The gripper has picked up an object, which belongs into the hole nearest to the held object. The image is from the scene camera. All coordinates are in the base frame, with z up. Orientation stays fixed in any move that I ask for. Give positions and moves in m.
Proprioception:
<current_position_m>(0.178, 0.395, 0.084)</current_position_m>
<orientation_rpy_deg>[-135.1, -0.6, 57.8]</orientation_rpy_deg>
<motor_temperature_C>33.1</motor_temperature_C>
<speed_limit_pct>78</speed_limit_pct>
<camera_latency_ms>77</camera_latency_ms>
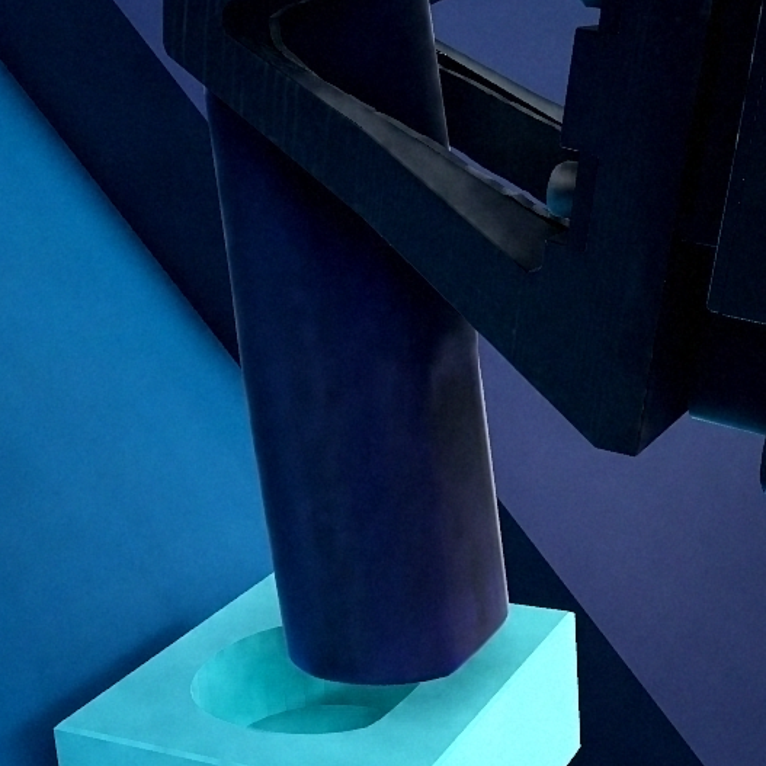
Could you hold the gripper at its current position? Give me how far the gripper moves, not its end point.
(0.000, 0.000, 0.000)
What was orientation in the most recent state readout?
[-135.1, -0.6, 57.8]
